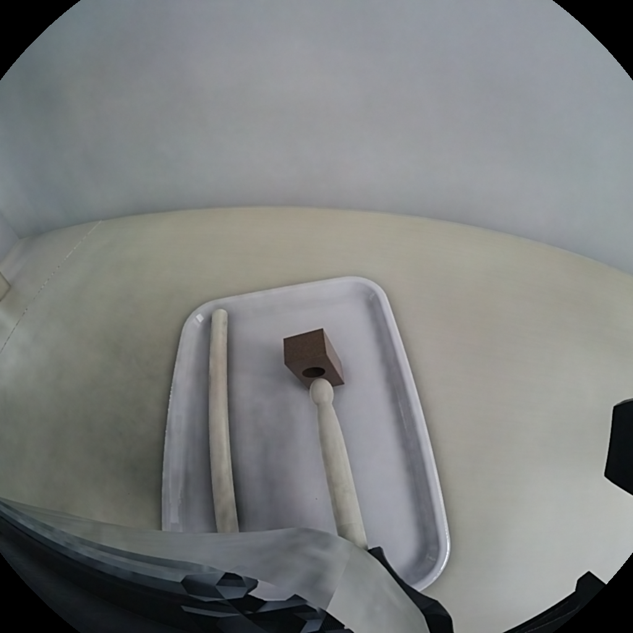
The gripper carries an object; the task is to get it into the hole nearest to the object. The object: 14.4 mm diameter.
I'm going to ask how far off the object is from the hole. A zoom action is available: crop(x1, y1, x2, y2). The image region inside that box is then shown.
crop(260, 340, 370, 450)
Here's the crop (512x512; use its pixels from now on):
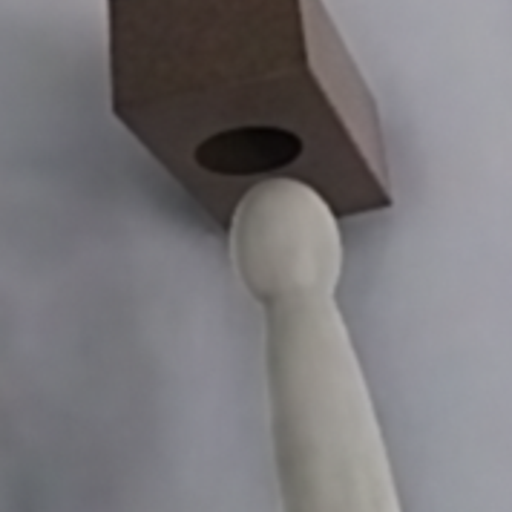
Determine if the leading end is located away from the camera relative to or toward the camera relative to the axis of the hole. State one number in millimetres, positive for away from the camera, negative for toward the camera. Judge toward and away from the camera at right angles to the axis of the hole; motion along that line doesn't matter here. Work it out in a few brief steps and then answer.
Leading end at [272, 182], hole at [248, 151]
Gap along the axis ≈ 6.6 mm
Pushed straight in, it lands at [267, 139]
Its miss has a component of 10.4 px toward the camera
Scale that way ≈ 3.17 px/mm
Offset = 10.4 / 3.17 = 3.3 mm
Final answer: -3.3
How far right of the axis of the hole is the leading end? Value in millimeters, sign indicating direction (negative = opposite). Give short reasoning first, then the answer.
Leading end at [272, 182], hole at [248, 151]
Gap along the axis ≈ 6.6 mm
Pushed straight in, it lands at [267, 139]
Its miss has a component of 19.9 px right
Scale that way ≈ 7.18 px/mm
Offset = 19.9 / 7.18 = 2.8 mm
Final answer: 2.8
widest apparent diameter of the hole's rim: 109 px
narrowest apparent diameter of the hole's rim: 48 px
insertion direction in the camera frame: [-0.10, -0.78, 0.61]
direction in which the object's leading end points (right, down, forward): [-0.17, -0.76, 0.62]
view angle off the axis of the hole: 64°
